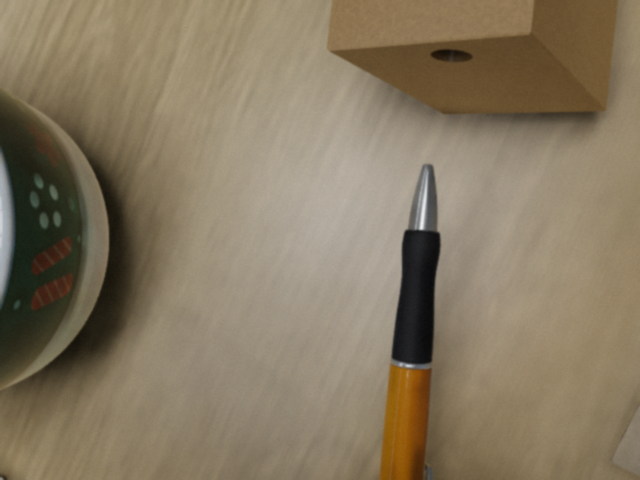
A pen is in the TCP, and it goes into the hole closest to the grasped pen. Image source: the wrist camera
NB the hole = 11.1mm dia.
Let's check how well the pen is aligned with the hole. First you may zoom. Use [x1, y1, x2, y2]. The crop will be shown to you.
[260, 0, 620, 360]
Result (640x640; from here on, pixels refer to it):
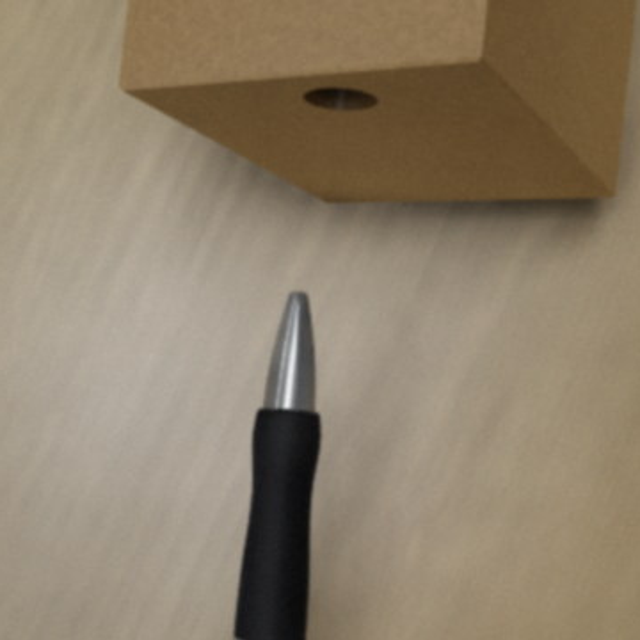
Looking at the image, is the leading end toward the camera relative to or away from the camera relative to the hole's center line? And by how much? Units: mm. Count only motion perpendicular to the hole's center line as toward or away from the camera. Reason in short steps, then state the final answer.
Leading end at [298, 292], hole at [340, 99]
Gap along the axis ≈ 29.3 mm
Pushed straight in, it lands at [320, 96]
Its miss has a component of 1.5 px toward the camera
Scale that way ≈ 2.0 px/mm
Offset = 1.5 / 2.0 = 0.8 mm
Answer: 0.8 mm toward
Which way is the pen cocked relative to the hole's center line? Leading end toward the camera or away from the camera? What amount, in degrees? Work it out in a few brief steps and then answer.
If it were straight, the pen would be seen about 82° from end-on
It's seen about 86° from end-on
Its tail end leans 86 - 82 = 4° away from the camera, so its leading end points toward the camera
Answer: 4° toward
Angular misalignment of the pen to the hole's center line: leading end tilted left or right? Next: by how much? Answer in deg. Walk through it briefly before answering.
Leading end at [298, 292]
30 mm back along its center line: [281, 494]
If it were straight, that would be at [276, 494]
The difference has a component of 5.2 px right
At about 6.82 px/mm, that's 5.2 / 6.82 = 0.8 mm
Its tail end leans asin(0.8 / 30) = 2° that way, so its leading end points left
Answer: 2° left
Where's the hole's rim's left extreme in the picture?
[302, 96]
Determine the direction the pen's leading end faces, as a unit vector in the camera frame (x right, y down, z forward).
[0.08, -1.00, -0.05]
